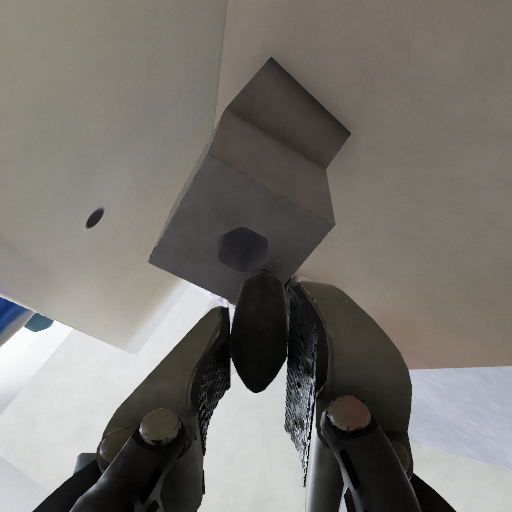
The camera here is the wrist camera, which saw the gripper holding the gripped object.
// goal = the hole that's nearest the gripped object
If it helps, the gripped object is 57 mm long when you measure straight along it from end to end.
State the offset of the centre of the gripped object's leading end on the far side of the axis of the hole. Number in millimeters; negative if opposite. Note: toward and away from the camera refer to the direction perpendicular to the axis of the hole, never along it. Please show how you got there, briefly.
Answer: Leading end at (263, 275), hole at (242, 250)
Gap along the axis ≈ 2.7 mm
Pushed straight in, it lands at (264, 270)
Its miss has a component of 17.7 px to the far side
Scale that way ≈ 2.03 px/mm
Offset = 17.7 / 2.03 = 8.7 mm
Answer: +8.7
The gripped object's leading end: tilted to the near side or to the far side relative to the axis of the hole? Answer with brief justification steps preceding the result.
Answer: If it were straight, the gripped object would be seen about 39° from end-on
It's seen about 34° from end-on
Its tail end leans 39 - 34 = 5° to the near side, so its leading end points to the far side
Answer: far side
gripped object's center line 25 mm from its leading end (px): (260, 315)
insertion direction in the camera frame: [0.06, -0.59, 0.81]
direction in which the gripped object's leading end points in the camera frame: [0.05, -0.51, 0.86]
